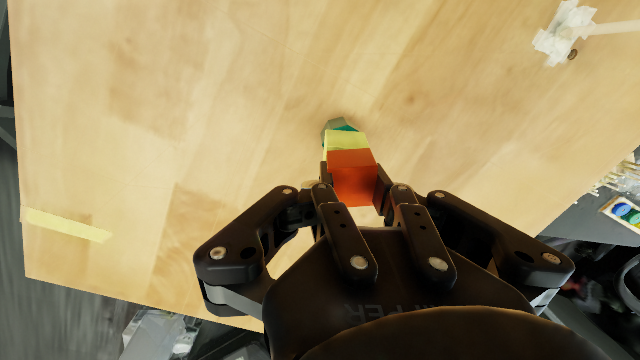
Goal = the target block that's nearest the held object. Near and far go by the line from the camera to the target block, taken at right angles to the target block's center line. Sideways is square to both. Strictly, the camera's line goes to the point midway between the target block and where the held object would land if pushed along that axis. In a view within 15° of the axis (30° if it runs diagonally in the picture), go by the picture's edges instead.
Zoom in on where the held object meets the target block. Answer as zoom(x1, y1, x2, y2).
zoom(290, 110, 390, 210)
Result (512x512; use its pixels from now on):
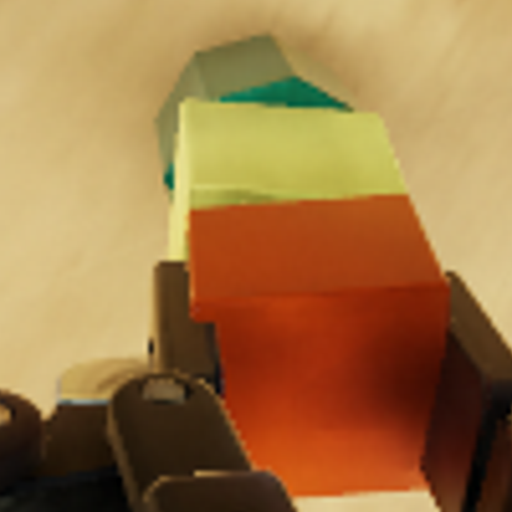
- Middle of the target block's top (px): (290, 278)
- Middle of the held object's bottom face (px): (298, 294)
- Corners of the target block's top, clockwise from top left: (189, 183), (415, 199), (383, 366), (171, 353)
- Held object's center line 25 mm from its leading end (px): (324, 387)
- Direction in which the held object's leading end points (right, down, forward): [-0.03, -0.54, 0.84]
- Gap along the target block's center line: 6.1 mm
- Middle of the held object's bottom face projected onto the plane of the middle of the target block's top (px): (292, 278)
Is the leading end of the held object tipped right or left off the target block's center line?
Right
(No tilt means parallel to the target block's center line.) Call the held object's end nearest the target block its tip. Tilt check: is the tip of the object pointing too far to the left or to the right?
right
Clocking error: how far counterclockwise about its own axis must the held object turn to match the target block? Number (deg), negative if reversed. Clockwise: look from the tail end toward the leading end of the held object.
-8.8
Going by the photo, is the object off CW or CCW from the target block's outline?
It's off 8.8° CCW.
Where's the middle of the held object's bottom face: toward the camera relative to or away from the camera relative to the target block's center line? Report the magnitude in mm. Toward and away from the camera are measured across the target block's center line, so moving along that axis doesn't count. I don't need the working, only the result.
Away, 0.2 mm
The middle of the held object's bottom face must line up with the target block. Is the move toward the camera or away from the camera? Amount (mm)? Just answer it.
Toward, 0.2 mm
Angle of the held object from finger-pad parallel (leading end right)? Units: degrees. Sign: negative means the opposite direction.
-0.3
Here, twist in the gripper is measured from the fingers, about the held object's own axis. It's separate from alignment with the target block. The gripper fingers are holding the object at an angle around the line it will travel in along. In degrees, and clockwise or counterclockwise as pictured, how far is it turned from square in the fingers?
6.6 degrees, counterclockwise
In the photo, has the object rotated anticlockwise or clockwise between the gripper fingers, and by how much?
It has rotated 6.6° anticlockwise between the fingers.
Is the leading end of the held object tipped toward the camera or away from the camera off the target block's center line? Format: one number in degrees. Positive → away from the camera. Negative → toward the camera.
-5.2
